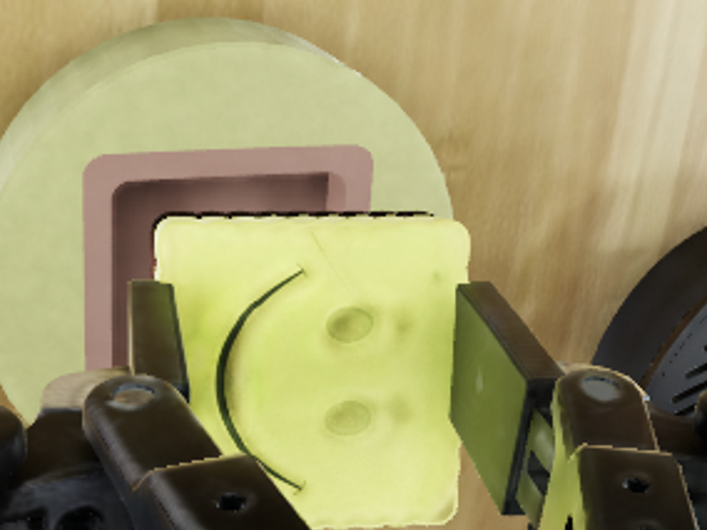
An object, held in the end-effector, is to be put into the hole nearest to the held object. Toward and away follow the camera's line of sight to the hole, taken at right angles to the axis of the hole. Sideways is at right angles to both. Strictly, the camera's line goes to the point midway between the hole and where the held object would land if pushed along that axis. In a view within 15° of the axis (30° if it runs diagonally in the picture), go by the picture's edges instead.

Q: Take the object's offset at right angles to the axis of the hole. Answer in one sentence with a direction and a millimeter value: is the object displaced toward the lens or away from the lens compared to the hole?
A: It is displaced 13 mm toward the lens.

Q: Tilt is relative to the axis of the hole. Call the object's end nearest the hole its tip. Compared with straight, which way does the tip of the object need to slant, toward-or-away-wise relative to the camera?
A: Toward the camera

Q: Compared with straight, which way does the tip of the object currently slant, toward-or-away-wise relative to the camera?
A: Away from the camera
